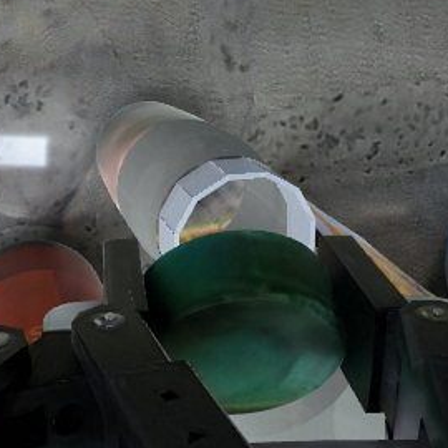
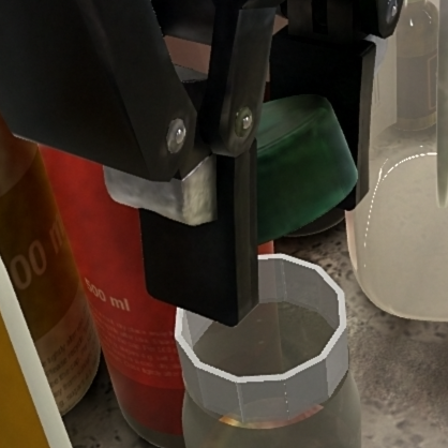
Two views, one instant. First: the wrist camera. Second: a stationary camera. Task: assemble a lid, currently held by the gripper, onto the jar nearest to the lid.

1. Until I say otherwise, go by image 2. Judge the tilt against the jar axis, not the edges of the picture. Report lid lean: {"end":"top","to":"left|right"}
{"end":"top","to":"left"}
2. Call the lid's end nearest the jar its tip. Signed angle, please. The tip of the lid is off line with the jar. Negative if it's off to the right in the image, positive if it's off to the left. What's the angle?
-14.9°
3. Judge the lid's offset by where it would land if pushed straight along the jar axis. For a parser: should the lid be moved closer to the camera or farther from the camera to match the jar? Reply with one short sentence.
It should be moved closer to the camera.
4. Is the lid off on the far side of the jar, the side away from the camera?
Yes
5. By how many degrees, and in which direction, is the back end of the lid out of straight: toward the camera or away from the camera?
22.9°, away from the camera
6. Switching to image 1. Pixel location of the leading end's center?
[229, 294]
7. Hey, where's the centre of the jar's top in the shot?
[245, 244]
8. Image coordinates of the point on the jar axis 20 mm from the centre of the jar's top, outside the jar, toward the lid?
[278, 277]
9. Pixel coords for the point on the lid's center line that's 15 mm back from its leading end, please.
[240, 352]
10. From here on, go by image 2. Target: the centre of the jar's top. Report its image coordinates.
[260, 314]
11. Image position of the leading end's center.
[264, 212]
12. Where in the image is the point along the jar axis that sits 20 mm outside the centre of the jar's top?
[251, 245]
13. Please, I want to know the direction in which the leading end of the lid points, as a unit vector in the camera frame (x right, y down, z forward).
[0.36, 0.87, 0.35]
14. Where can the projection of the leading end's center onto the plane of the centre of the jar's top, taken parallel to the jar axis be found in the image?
[272, 276]
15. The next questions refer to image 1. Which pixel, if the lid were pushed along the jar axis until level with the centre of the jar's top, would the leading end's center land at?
[202, 261]
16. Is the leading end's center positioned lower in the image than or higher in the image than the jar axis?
Lower
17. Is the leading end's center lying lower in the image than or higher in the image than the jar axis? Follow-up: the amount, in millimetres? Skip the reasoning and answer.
Lower, 3.6 mm
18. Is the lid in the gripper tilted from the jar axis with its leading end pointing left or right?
Right
